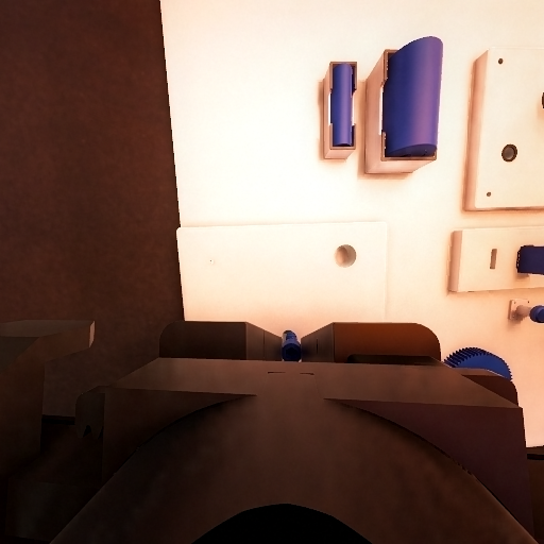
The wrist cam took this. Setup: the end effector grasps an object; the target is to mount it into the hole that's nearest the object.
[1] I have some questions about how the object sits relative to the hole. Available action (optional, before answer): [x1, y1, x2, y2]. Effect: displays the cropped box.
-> [220, 300, 330, 410]
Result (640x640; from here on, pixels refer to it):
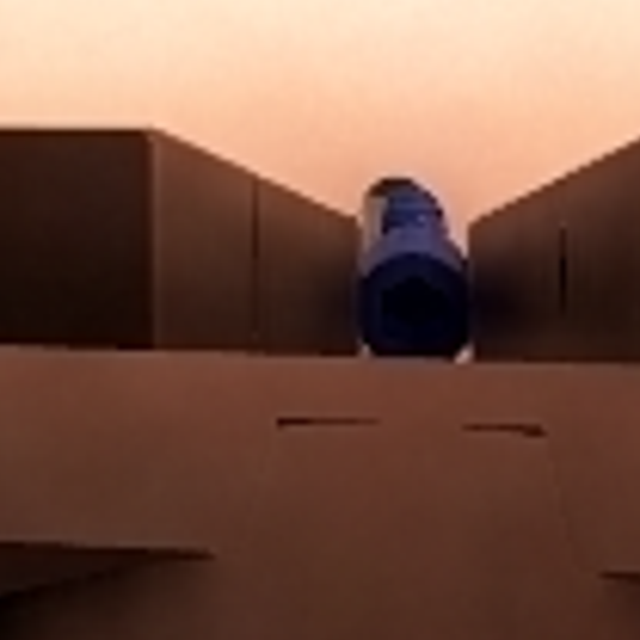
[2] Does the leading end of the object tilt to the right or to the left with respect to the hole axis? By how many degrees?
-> 6° right
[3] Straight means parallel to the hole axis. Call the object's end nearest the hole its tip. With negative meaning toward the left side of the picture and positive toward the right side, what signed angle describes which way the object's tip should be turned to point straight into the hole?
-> -6°
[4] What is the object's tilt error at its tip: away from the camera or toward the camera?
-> The tip is off by 9° away from the camera.
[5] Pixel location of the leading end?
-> (413, 217)
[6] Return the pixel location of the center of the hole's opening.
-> (395, 210)
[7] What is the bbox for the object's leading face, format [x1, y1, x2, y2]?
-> [381, 186, 446, 249]
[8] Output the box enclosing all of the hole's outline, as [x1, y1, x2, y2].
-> [361, 177, 428, 243]
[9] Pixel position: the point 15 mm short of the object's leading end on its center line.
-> (414, 262)
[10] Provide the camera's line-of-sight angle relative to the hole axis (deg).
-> 26
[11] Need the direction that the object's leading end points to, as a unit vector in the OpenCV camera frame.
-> [0.10, 0.00, 1.00]
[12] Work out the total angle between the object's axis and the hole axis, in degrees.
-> 11
